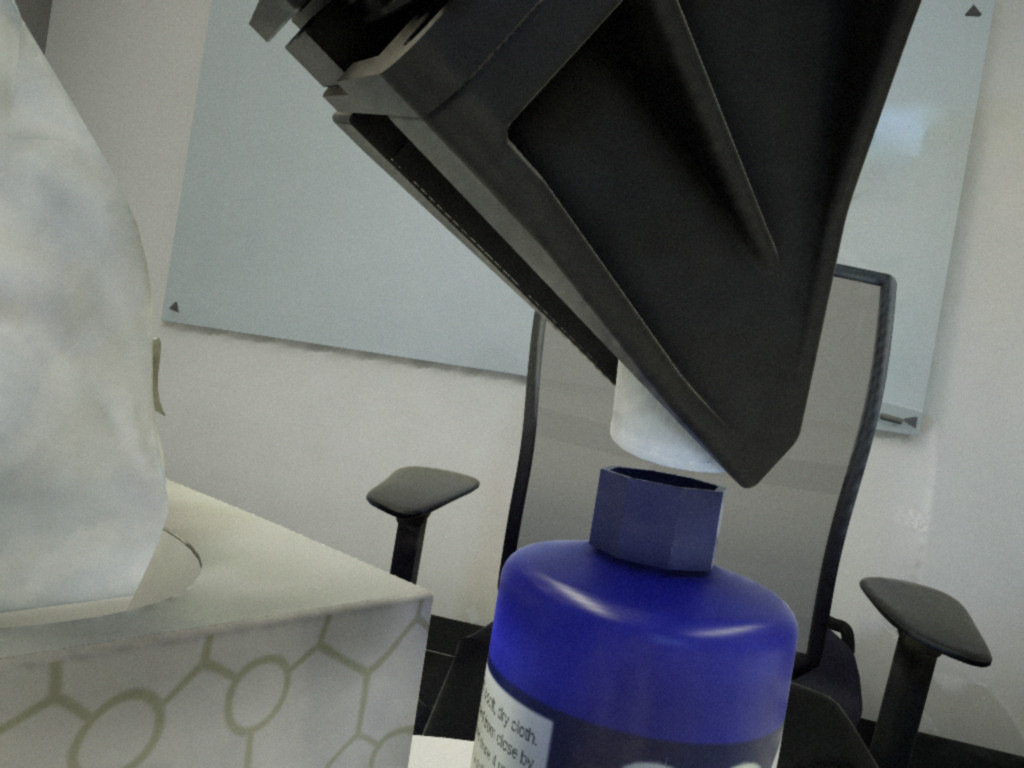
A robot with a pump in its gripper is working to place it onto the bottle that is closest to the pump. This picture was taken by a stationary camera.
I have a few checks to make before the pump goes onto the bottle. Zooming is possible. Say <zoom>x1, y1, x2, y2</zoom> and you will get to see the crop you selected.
<zoom>550, 330, 800, 580</zoom>
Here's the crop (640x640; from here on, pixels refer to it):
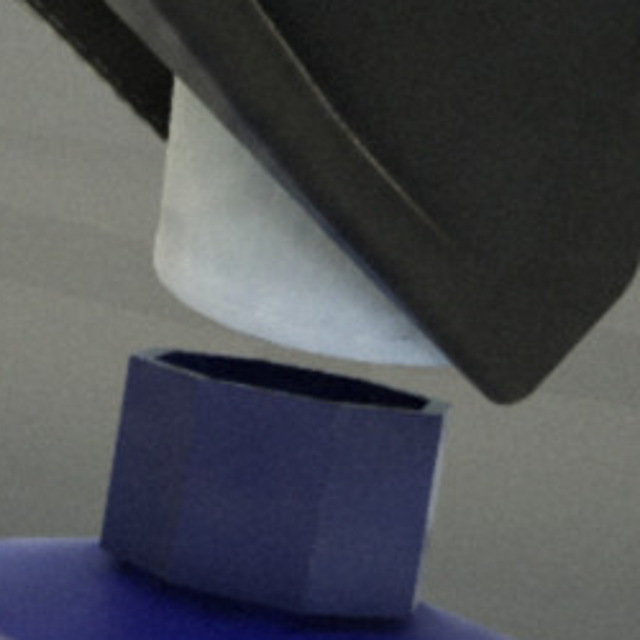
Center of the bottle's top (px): (291, 379)
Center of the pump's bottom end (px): (358, 281)
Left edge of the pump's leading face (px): (155, 252)
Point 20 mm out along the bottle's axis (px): (338, 86)
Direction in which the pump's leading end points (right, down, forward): [-0.05, 0.95, 0.31]
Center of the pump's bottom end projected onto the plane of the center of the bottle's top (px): (341, 385)

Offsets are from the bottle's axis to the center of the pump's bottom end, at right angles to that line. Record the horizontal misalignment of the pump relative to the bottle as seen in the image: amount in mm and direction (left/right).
3 mm right

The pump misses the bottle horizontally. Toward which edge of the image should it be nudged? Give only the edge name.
left

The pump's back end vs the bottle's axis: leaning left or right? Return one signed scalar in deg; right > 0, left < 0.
-2

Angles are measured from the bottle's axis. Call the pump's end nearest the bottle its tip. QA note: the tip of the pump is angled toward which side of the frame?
Right

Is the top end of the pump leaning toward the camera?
Yes
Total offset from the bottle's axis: 4 mm
